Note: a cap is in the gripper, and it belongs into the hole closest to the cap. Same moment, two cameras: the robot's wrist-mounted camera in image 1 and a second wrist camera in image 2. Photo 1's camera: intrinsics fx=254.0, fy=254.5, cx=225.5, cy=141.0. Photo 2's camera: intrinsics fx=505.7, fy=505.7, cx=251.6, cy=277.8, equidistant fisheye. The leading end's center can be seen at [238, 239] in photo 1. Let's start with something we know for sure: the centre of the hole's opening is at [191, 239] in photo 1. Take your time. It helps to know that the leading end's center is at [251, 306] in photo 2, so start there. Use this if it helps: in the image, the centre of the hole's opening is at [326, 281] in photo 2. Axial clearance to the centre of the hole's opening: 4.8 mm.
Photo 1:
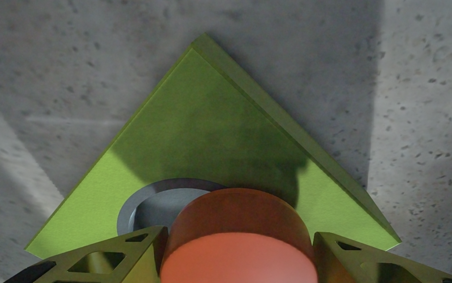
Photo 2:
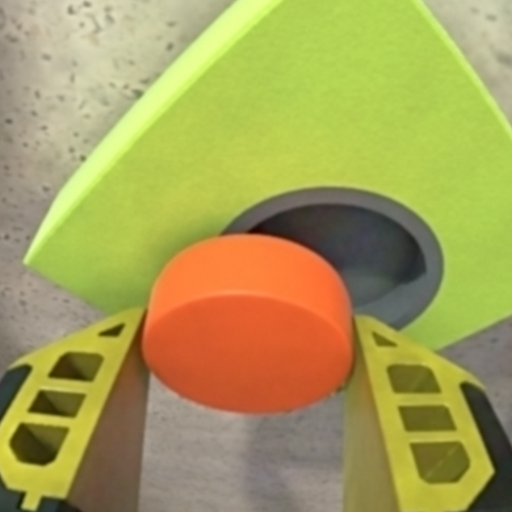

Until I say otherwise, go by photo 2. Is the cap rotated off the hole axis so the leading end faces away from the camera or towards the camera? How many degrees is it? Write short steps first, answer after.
Leading end at [251, 306]
10 mm back along its center line: [248, 337]
If it were straight, that would be at [248, 337]
The difference has a component of 0.6 px towards the camera
At about 2.37 px/mm, that's 0.6 / 2.37 = 0.3 mm
Its tail end leans asin(0.3 / 10) = 2° that way, so its leading end points away from the camera
Final answer: Away, 2°

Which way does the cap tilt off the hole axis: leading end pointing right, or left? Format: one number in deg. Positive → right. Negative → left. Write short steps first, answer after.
Leading end at [251, 306]
10 mm back along its center line: [248, 337]
If it were straight, that would be at [248, 337]
The difference has a component of 0.5 px right
At about 4.04 px/mm, that's 0.5 / 4.04 = 0.1 mm
Its tail end leans asin(0.1 / 10) = 1° that way, so its leading end points left
Final answer: -1

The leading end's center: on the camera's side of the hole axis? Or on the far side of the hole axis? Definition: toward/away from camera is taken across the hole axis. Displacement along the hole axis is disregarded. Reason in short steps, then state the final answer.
Photo 2: leading end at [251, 306], hole at [326, 281]
Photo 1: leading end at [238, 239], hole at [191, 239]
Let g be the gap along the axis, d the offset away from photo 2's camera, and s the offset to the right in photo 2
s ≈ -19.3 mm
In photo 2 it looks 5.7 mm out along the axis: 0.74 g + 0.67 d + 0.07 s = 5.7
In photo 1 it looks -2.7 mm out along the axis: 0.76 g - 0.63 d + 0.16 s = -2.7
Solving: g = 4.8 mm, d = 5.2 mm
Final answer: Far side

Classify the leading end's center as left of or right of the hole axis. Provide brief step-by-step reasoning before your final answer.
Leading end at [251, 306], hole at [326, 281]
Gap along the axis ≈ 4.8 mm
Pushed straight in, it lands at [252, 292]
Its miss has a component of 73.8 px left
Scale that way ≈ 3.83 px/mm
Offset = 73.8 / 3.83 = 19.3 mm
Final answer: Left
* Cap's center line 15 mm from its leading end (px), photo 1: [238, 277]
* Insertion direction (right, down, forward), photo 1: [0.04, -0.46, 0.88]
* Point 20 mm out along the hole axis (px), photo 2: [328, 345]
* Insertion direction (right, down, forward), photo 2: [0.07, -0.74, 0.67]
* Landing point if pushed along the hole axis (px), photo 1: [238, 229]
